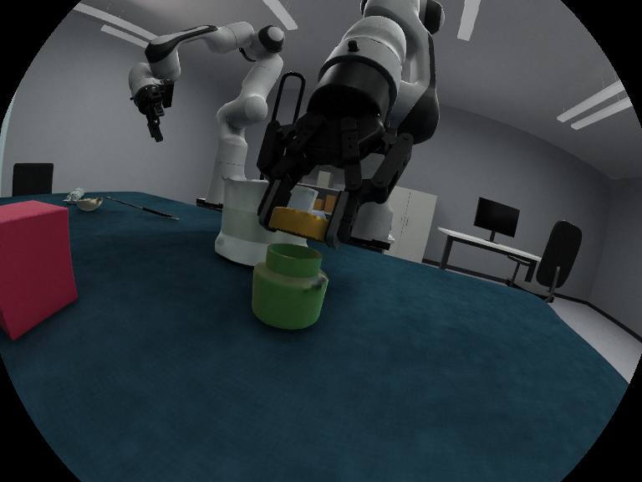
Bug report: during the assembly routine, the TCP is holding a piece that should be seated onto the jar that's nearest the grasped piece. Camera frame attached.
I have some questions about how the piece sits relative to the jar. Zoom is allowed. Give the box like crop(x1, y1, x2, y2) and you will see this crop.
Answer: crop(240, 170, 360, 290)
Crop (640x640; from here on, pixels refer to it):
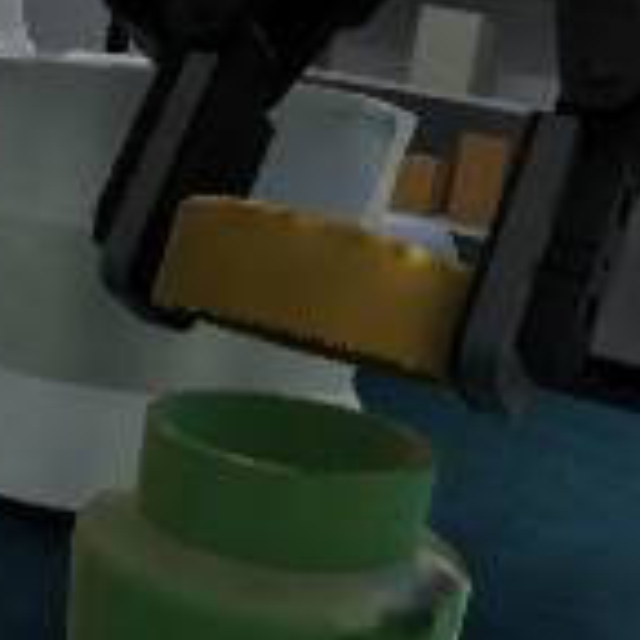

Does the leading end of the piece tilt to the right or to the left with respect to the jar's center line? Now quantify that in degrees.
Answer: left, 6°

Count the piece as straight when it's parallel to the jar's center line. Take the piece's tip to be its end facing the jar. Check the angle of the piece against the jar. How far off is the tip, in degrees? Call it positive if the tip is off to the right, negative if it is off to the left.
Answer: -6°

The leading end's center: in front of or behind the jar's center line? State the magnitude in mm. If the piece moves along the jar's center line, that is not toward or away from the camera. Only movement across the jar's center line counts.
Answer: Can't tell exactly from this view: probably between 8.0 mm in front and 2.0 mm behind. A closer look or another angle would help.

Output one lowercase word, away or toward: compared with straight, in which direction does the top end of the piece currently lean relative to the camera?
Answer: away

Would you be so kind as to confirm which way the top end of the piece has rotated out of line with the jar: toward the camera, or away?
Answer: Away
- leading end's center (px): [312, 347]
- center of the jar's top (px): [292, 429]
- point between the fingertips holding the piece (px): [314, 319]
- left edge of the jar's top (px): [146, 404]
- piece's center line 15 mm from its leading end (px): [341, 245]
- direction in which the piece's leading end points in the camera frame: [-0.26, 0.96, -0.05]
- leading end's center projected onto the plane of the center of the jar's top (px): [298, 430]
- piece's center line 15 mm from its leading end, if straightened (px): [330, 242]
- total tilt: 15°
